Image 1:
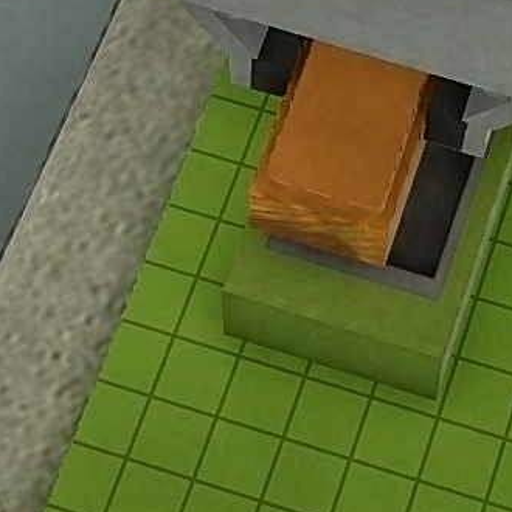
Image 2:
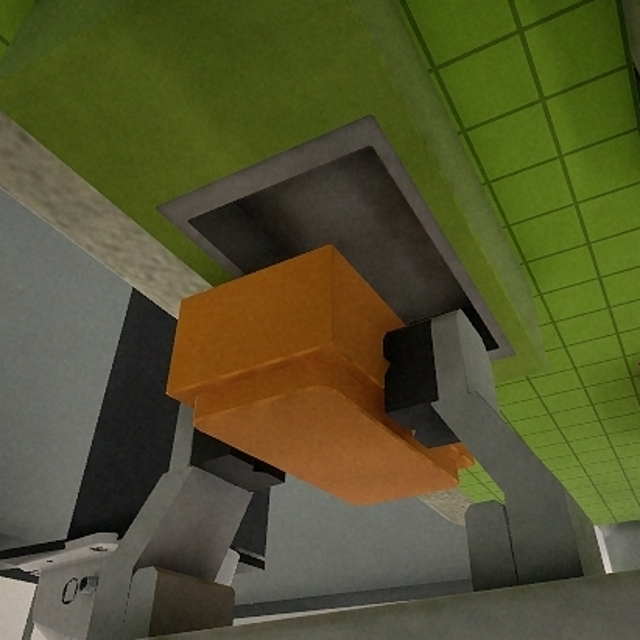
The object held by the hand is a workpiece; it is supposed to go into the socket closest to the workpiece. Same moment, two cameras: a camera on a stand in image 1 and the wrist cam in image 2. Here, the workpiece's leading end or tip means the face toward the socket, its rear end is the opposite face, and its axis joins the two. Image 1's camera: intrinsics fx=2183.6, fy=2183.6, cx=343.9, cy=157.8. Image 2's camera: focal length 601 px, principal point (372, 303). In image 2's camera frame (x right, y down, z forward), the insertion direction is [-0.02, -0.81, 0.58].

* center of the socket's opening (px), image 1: (402, 130)
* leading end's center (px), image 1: (358, 127)
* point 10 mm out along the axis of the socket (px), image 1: (404, 110)
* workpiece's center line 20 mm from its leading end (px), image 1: (361, 87)
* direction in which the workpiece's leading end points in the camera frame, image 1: [-0.02, 0.43, 0.90]
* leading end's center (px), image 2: (342, 350)
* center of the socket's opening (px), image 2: (366, 294)
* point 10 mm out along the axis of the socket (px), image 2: (367, 335)
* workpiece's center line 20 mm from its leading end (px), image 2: (344, 441)
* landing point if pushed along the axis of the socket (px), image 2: (343, 320)
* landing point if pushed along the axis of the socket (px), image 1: (357, 142)
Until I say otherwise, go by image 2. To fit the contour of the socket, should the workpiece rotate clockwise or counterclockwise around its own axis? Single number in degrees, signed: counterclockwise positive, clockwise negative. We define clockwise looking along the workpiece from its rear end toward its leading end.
-1
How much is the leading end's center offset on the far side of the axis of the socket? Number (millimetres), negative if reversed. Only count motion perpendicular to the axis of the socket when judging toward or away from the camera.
9.8
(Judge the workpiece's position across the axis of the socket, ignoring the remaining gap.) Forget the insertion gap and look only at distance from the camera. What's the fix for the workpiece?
Move it toward the camera.
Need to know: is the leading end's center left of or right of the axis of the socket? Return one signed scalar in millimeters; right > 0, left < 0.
-5.0
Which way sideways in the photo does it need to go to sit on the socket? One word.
right
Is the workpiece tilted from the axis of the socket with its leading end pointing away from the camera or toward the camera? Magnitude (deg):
toward, 1 degree
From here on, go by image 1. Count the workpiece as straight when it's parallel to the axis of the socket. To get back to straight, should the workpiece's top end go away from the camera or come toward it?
Away
